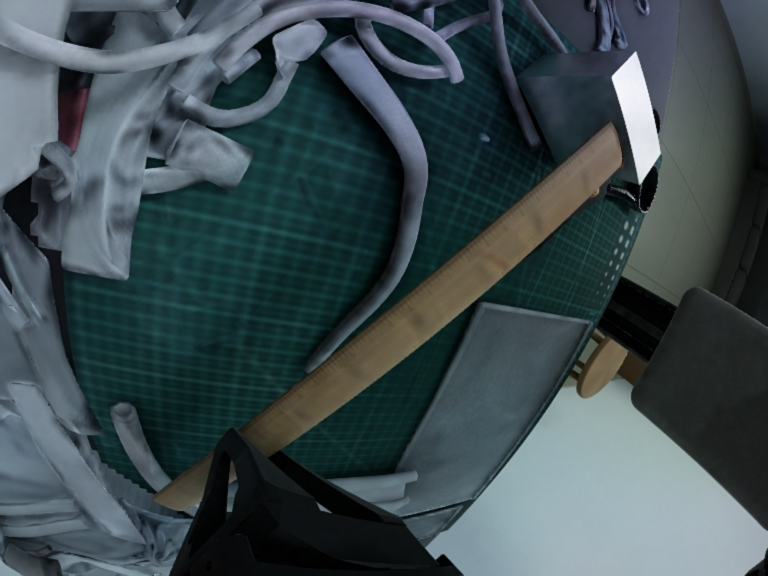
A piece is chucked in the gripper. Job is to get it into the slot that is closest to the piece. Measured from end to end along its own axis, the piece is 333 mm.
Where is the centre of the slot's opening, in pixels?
(618, 145)

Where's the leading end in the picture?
(617, 144)

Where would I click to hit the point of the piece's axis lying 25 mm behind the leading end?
(591, 169)

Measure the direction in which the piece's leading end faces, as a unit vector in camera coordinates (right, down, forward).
[0.77, -0.64, -0.08]

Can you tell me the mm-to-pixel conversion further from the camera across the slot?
1.1

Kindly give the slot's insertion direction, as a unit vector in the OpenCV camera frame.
[0.71, -0.70, -0.05]

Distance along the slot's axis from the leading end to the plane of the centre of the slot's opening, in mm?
10.1 mm

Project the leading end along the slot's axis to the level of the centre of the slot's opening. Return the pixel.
(625, 134)

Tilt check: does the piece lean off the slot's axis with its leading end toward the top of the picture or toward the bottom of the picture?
Down

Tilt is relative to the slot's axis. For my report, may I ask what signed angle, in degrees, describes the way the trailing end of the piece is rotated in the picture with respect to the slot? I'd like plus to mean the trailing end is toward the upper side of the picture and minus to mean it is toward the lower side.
+5°

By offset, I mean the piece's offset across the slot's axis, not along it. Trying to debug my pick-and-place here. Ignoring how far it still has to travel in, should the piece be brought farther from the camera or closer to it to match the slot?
Farther

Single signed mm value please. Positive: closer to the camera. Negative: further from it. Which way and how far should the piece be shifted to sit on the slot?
-11.4
